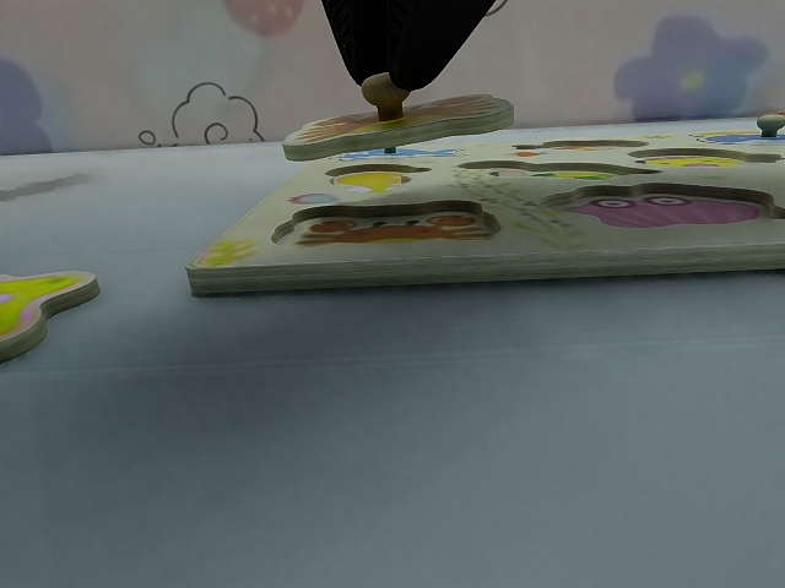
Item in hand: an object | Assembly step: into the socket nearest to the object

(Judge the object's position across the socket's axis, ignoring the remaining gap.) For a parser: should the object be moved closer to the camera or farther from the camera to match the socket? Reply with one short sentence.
It should be moved closer to the camera.

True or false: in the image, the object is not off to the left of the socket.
True

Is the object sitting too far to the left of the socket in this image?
No

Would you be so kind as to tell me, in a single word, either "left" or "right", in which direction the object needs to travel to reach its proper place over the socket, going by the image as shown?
left

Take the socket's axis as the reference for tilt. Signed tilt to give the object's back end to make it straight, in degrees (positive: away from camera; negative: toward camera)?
+5°

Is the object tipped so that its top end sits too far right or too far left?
left
